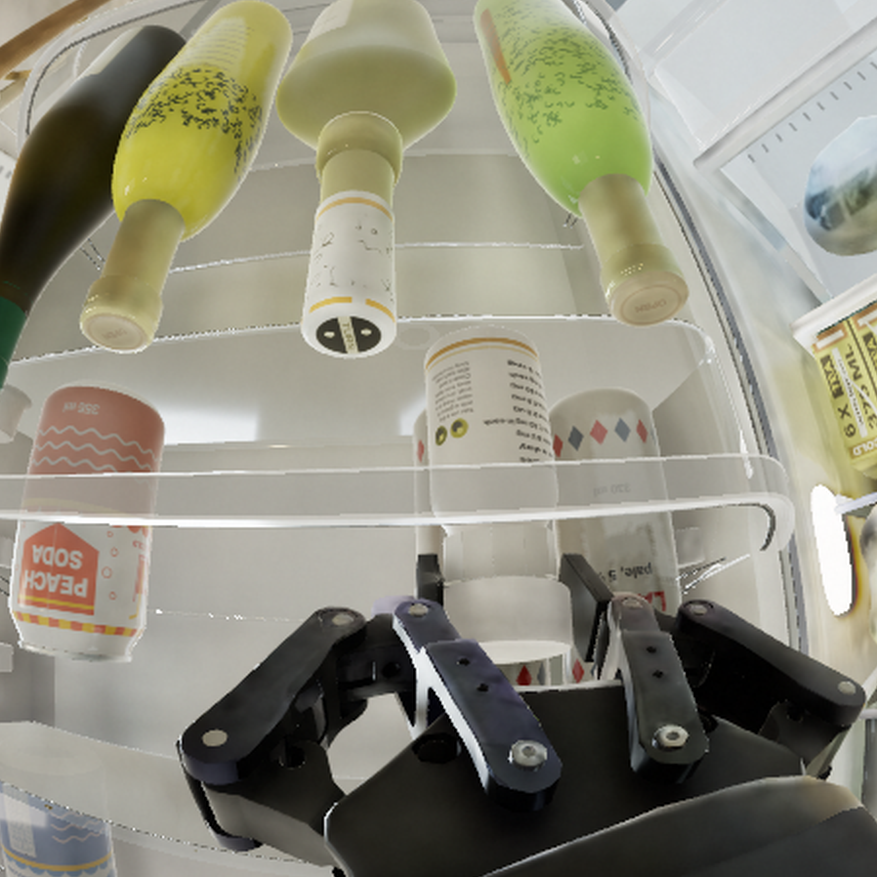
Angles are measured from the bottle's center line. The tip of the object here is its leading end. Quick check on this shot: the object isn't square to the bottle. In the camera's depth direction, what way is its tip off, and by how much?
Away from the camera, 13°
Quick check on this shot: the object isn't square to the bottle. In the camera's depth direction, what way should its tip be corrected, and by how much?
Toward the camera, 13°
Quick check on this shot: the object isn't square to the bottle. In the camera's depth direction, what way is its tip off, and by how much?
Away from the camera, 13°
